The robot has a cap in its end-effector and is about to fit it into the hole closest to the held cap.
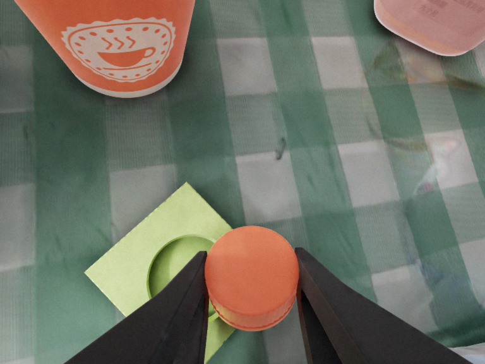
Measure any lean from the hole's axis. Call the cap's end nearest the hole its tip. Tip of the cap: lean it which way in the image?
Left

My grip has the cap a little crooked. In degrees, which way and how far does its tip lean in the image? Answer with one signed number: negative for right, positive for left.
-13°

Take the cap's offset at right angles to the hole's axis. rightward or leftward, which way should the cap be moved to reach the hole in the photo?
leftward

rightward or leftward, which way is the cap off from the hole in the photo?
rightward

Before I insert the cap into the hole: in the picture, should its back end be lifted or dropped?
Dropped

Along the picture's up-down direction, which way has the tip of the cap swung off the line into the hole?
Downward

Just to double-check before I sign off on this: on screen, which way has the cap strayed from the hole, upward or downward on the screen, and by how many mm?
Downward, 1.7 mm

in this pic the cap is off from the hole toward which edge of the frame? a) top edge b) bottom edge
b
